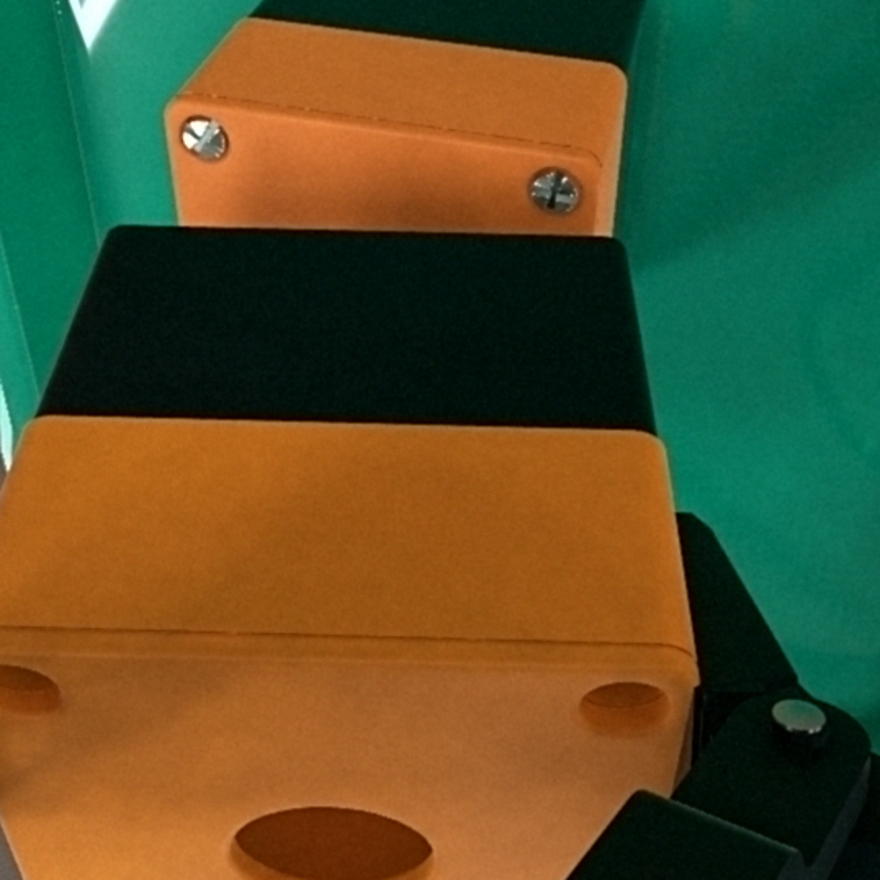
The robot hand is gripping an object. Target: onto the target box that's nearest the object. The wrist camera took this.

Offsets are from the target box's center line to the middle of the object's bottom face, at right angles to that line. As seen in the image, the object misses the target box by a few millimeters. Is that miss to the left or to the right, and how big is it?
To the right, 5.4 mm
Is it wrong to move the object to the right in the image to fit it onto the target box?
Yes
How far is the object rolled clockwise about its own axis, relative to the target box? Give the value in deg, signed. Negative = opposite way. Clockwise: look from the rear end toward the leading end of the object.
+1
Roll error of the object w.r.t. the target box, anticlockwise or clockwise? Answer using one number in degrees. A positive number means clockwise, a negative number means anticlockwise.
+1
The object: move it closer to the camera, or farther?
Farther
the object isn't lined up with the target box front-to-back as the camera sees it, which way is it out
forward, toward the camera
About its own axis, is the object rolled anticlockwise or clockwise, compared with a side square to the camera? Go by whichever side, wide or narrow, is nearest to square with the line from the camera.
anticlockwise
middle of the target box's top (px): (378, 320)
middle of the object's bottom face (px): (371, 421)
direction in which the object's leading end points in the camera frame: [0.02, -0.61, 0.79]
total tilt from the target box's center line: 13°
